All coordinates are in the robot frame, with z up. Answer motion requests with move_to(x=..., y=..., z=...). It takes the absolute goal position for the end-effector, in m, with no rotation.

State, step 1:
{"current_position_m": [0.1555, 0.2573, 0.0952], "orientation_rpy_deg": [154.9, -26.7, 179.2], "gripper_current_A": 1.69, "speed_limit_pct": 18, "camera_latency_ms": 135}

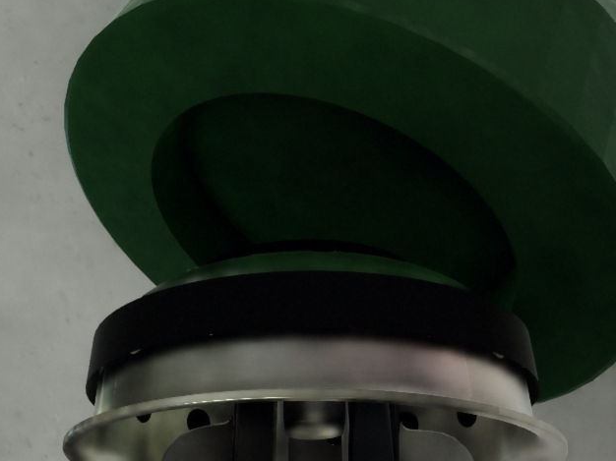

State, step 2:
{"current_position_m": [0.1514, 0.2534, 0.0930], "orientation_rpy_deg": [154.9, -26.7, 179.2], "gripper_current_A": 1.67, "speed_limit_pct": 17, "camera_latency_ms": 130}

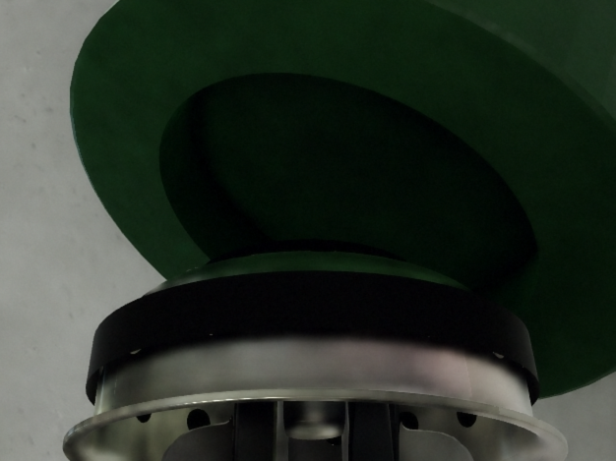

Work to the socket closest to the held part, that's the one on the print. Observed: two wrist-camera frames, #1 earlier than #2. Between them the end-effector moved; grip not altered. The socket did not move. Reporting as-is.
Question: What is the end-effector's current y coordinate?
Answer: 0.2534
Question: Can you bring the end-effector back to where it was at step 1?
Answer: move_to(x=0.1555, y=0.2573, z=0.0952)
